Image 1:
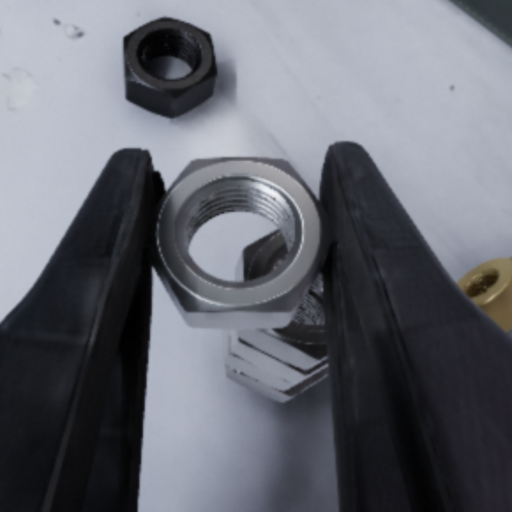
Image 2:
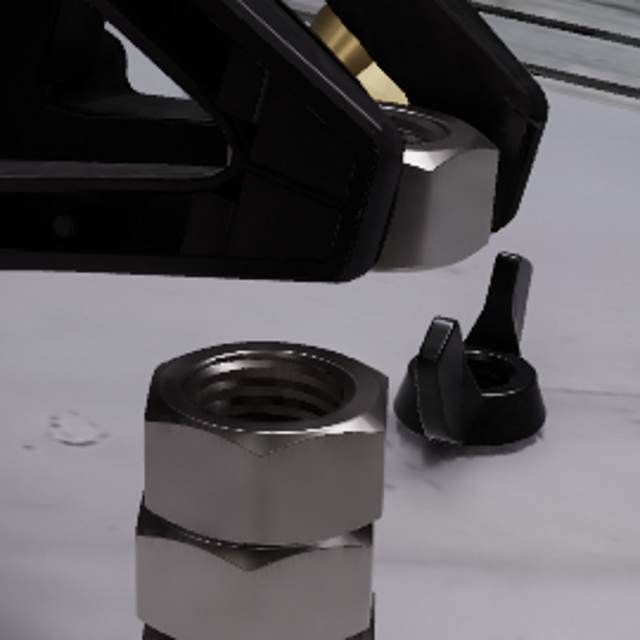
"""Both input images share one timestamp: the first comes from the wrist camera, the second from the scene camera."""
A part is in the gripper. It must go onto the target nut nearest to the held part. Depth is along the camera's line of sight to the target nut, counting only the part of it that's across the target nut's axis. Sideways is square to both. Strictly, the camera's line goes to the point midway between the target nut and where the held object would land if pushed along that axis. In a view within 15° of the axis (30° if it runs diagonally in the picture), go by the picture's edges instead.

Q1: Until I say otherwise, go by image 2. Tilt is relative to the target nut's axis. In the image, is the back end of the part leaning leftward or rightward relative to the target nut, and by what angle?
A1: Rightward, 2°

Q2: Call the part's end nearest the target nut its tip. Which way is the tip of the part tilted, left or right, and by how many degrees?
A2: Left, 2 degrees

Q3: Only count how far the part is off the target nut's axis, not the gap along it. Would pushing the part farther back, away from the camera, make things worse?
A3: Yes

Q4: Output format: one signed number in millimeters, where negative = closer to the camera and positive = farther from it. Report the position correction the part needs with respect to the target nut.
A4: -11.6

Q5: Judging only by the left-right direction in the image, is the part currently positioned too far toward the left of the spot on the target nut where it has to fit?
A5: No

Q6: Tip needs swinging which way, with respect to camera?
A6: Away from the camera.

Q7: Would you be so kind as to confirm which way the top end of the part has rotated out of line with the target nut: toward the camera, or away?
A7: Away
